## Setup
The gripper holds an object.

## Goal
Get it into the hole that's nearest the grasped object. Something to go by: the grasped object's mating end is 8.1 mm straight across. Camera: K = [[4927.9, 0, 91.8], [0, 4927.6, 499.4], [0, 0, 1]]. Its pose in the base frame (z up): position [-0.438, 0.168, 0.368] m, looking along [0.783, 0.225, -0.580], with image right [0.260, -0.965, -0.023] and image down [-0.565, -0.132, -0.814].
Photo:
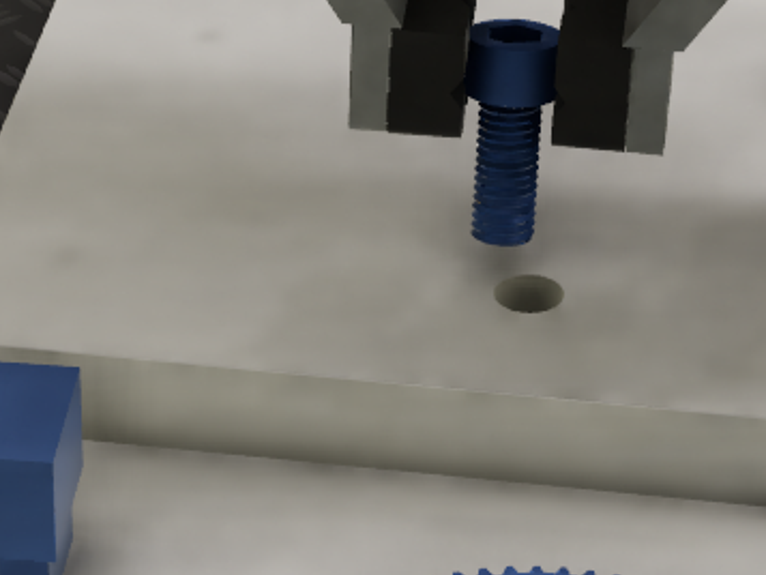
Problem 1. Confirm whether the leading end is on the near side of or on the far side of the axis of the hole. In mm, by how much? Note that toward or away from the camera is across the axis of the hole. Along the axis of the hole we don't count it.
7 mm to the far side
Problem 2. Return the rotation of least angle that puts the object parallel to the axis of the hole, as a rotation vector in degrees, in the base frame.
[0, -11, 0]
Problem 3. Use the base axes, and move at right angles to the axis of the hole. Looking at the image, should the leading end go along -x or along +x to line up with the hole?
-x
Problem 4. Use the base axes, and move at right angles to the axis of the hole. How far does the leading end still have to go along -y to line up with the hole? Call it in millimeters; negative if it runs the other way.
5
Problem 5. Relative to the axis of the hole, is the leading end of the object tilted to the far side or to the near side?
near side
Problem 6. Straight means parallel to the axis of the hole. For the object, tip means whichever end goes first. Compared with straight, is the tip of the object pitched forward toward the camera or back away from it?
The tip is pitched forward toward the camera.
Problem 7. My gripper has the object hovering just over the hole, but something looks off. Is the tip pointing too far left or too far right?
Too far left.
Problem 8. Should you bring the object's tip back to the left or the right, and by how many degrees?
The right, 2°
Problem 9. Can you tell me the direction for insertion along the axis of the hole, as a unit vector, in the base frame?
[0.00, 0.00, -1.00]
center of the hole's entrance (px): (528,292)
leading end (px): (502,236)
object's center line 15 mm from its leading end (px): (509,127)
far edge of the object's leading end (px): (502,224)
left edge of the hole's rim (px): (493,291)
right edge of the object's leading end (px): (534,237)
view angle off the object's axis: 69 degrees
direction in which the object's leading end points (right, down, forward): [-0.03, 0.91, 0.42]
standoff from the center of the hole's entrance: 4 mm
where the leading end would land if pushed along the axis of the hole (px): (501,261)
